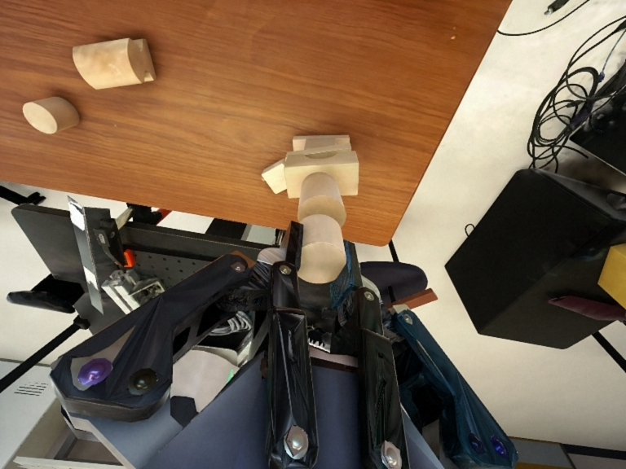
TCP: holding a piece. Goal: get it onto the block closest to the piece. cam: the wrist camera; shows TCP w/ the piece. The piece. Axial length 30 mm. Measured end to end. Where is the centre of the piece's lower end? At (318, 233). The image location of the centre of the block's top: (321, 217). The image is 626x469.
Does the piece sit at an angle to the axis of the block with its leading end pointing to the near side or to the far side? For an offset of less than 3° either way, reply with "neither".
far side
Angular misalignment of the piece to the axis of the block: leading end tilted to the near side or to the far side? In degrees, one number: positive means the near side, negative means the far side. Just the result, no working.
-5
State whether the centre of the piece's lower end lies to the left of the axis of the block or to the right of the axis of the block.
left
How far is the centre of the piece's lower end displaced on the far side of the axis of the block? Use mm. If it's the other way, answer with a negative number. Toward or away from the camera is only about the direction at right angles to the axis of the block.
+6
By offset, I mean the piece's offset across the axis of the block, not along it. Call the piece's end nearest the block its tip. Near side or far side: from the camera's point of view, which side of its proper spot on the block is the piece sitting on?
Far side
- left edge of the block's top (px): (297, 216)
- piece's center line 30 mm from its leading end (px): (319, 264)
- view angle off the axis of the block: 34°
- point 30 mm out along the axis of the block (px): (321, 248)
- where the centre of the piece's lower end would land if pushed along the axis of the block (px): (318, 224)
